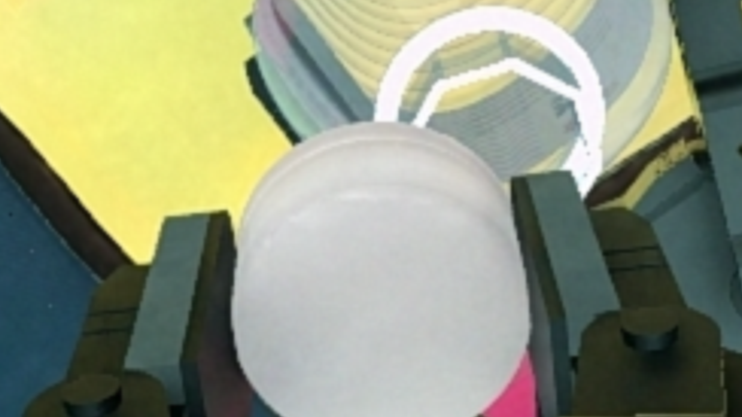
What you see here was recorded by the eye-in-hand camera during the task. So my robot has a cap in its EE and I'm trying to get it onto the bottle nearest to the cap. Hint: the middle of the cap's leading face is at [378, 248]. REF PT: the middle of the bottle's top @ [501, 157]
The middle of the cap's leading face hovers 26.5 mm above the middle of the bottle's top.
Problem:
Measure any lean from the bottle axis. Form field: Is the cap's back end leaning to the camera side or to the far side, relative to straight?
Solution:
The back end leans 5° to the far side.

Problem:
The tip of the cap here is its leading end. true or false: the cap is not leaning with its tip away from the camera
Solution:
true

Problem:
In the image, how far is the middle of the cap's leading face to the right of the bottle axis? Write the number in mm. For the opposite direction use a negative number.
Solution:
-17
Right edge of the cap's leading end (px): [516, 220]
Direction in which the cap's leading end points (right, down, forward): [-0.07, -0.39, 0.92]
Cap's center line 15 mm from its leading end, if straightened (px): [385, 305]
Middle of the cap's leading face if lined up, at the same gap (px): [527, 238]
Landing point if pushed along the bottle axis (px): [369, 166]
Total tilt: 5 degrees
